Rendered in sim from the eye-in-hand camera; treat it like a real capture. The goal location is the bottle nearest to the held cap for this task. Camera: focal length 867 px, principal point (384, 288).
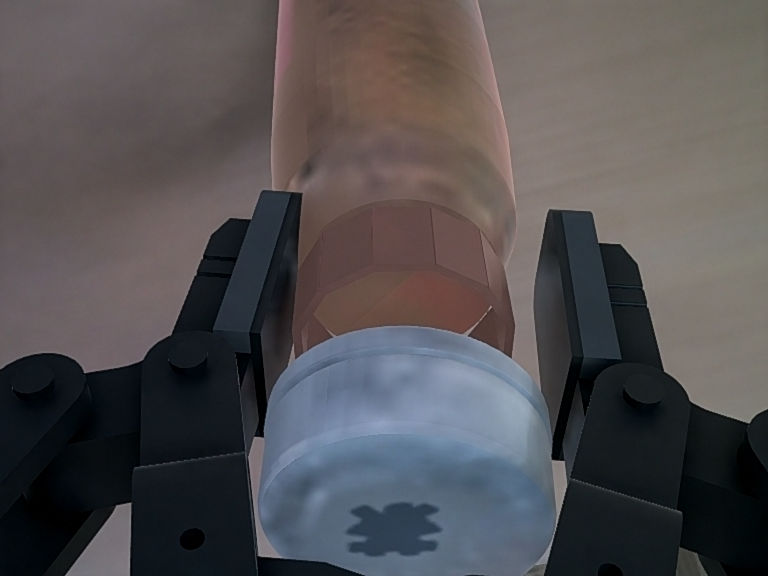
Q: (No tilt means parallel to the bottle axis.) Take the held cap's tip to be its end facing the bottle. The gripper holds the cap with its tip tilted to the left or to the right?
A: The tip is tilted to the right.

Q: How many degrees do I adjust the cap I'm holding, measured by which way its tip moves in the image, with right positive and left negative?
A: -3.5°

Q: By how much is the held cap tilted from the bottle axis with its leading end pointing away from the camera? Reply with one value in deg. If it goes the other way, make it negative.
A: -0.2

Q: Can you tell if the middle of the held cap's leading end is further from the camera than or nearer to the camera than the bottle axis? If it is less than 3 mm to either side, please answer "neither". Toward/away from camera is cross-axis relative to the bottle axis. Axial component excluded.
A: neither
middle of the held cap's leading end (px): (407, 426)
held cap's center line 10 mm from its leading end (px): (404, 483)
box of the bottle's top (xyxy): [291, 263, 515, 422]
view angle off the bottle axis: 44.5 degrees
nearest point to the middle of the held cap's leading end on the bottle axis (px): (405, 416)
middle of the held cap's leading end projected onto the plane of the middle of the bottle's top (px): (405, 359)
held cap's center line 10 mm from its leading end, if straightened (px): (409, 483)
